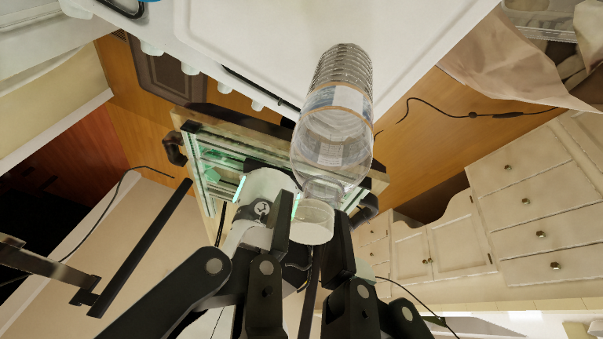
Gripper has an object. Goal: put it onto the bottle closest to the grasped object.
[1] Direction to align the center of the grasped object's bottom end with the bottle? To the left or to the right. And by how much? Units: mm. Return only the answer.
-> 5.7 mm right
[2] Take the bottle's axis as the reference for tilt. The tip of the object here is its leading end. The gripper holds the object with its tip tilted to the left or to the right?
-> The tip is tilted to the left.
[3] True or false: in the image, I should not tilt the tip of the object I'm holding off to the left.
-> True
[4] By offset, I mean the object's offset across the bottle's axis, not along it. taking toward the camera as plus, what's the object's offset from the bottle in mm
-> +10.7 mm
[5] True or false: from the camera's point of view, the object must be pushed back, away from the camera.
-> True
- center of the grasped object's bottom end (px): (309, 212)
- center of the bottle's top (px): (320, 204)
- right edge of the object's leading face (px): (334, 215)
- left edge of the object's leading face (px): (285, 209)
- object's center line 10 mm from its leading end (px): (307, 228)
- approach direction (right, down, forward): [0.21, -0.74, 0.64]
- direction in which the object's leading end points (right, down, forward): [0.12, -0.74, 0.66]
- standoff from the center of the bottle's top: 12.8 mm
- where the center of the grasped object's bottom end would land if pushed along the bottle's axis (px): (313, 193)
